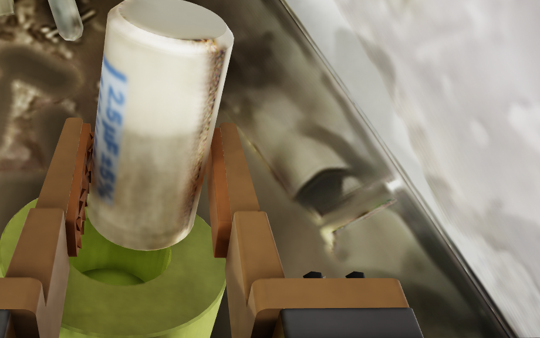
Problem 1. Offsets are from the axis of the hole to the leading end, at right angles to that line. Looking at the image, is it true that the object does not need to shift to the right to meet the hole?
Yes
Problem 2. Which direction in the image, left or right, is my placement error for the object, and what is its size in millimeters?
Right, 4.4 mm
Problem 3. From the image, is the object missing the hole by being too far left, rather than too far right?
No
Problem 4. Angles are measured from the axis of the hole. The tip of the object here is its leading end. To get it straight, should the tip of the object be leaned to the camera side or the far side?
Lean it 4.4° to the camera side.
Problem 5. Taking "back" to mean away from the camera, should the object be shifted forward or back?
back
